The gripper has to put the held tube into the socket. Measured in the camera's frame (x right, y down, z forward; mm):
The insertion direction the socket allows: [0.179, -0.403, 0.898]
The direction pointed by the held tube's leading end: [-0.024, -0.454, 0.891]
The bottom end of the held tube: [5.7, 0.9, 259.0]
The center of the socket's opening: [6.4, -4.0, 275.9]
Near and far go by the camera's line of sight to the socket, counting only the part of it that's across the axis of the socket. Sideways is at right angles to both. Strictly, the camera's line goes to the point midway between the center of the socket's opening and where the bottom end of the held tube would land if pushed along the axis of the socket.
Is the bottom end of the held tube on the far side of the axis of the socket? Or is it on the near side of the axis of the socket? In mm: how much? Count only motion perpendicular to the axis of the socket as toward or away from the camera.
near side, 3.2 mm
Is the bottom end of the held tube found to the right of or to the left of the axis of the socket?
right
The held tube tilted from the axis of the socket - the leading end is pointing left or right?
left
